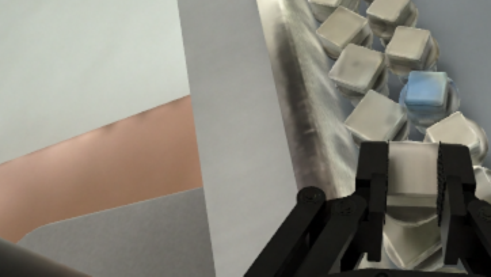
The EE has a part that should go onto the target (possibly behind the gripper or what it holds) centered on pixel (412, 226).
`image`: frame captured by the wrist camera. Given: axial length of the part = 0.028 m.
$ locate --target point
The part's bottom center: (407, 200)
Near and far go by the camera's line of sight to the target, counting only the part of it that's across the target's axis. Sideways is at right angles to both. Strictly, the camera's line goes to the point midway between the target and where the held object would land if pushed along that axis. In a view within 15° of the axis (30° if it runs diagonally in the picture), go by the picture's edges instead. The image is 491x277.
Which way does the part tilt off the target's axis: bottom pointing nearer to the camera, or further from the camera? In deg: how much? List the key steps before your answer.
Bottom at (407, 200)
20 mm back along its center line: (410, 177)
If it were straight, that would be at (396, 176)
The difference has a component of 6.9 px nearer to the camera
At about 2.93 px/mm, that's 6.9 / 2.93 = 2.4 mm
Its top leans asin(2.4 / 20) = 7° that way, so its bottom points further from the camera
Answer: 7 degrees further

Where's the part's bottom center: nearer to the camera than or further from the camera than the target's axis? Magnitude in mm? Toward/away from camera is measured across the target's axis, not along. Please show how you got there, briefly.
Bottom at (407, 200), target at (412, 226)
Gap along the axis ≈ 15.1 mm
Pushed straight on, it lands at (415, 215)
Its miss has a component of 9.1 px further from the camera
Scale that way ≈ 2.69 px/mm
Offset = 9.1 / 2.69 = 3.4 mm
Answer: 3.4 mm further
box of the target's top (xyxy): [373, 187, 453, 269]
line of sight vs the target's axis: 21 degrees
